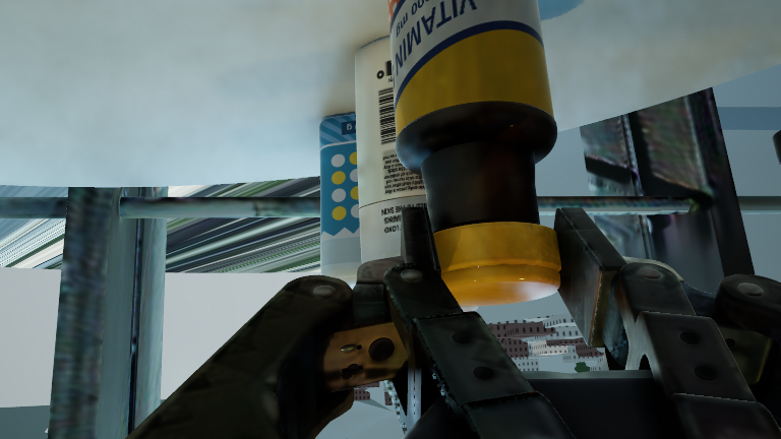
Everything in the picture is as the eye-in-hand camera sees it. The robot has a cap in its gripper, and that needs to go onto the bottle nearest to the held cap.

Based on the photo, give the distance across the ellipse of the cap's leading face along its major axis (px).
141 px
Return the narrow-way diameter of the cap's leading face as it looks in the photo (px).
36 px
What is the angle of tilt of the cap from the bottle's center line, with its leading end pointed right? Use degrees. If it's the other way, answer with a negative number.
0
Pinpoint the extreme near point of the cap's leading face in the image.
[484, 222]
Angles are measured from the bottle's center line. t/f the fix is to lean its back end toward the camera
false
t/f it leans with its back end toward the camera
true
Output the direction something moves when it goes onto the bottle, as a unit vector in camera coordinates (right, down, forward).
[-0.05, -0.96, 0.27]
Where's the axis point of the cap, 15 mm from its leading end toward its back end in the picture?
[490, 294]
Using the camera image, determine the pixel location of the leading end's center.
[485, 242]
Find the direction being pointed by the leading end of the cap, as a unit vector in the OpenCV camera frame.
[-0.04, -0.95, 0.30]
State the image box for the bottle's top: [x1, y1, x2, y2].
[429, 218, 540, 246]
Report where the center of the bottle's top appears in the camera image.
[484, 233]
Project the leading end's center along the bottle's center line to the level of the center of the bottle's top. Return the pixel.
[485, 235]
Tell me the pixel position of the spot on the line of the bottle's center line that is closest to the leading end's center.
[485, 241]
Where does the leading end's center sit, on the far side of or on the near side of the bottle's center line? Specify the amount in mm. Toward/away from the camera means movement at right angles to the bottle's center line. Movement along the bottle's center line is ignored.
Far side, 2 mm
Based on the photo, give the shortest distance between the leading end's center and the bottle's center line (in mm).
2 mm
